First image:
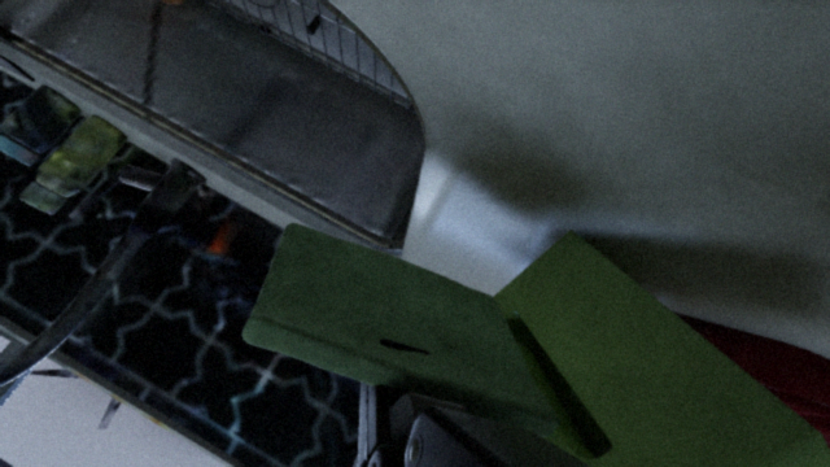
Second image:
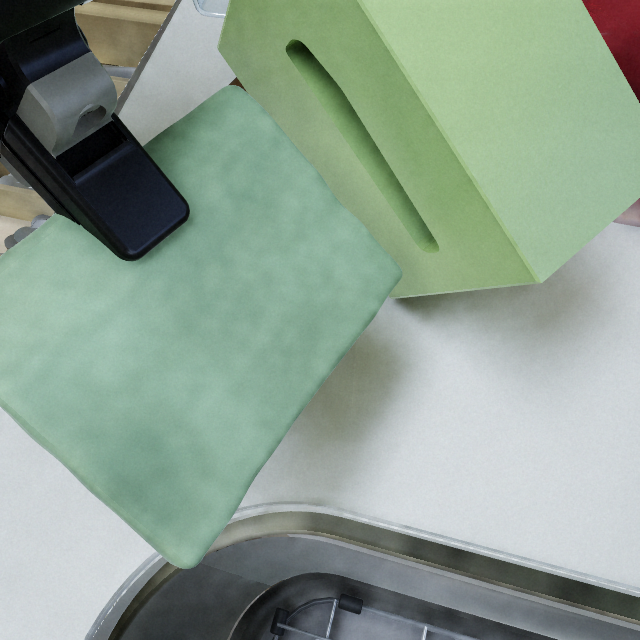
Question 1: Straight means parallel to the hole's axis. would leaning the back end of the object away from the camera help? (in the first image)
no

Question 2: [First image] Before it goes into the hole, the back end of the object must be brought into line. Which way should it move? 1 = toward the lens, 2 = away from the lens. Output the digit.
1

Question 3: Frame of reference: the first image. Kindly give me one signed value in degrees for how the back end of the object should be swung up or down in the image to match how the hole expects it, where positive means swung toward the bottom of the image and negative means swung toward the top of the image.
-15.9°

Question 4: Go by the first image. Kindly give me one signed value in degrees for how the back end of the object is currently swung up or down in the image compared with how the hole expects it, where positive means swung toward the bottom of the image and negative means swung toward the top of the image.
+15.9°
